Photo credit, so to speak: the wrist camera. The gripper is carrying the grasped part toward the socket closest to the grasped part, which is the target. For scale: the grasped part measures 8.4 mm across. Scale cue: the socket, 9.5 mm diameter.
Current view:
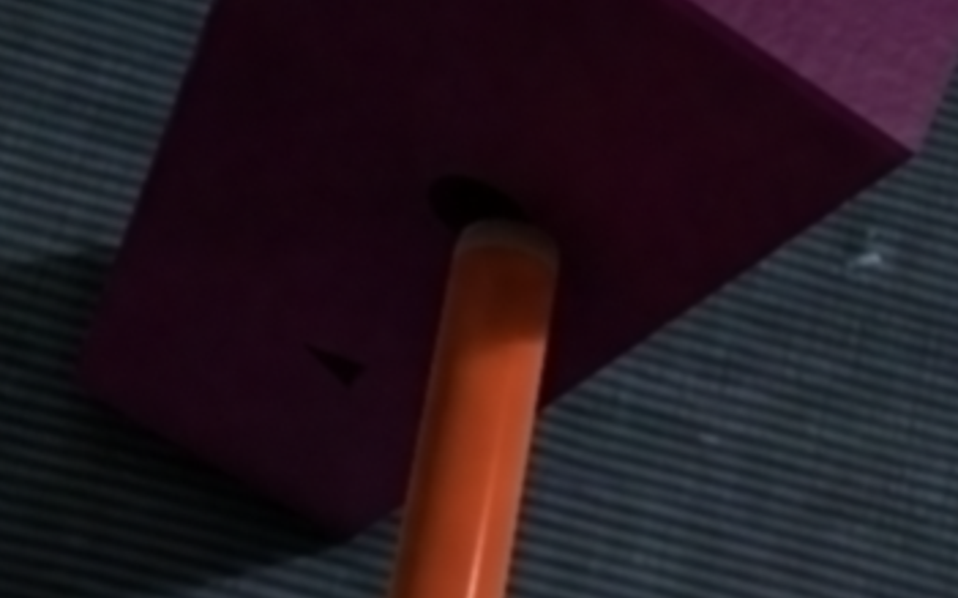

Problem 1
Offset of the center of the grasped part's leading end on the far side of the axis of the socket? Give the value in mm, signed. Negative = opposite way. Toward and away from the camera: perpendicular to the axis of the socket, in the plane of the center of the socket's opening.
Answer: -2.4

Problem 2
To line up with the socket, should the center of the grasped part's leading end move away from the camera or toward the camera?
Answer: Away
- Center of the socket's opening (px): [479, 214]
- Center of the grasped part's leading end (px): [508, 246]
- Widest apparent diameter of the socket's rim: 117 px
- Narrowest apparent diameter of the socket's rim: 59 px
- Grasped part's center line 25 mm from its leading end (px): [456, 535]
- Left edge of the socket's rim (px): [427, 187]
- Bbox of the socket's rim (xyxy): [426, 175, 533, 251]
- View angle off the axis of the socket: 60°
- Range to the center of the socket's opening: 13.1 cm
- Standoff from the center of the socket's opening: 2.7 mm
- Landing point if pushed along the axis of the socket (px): [522, 219]
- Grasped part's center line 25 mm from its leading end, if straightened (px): [374, 510]
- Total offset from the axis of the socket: 4.1 mm
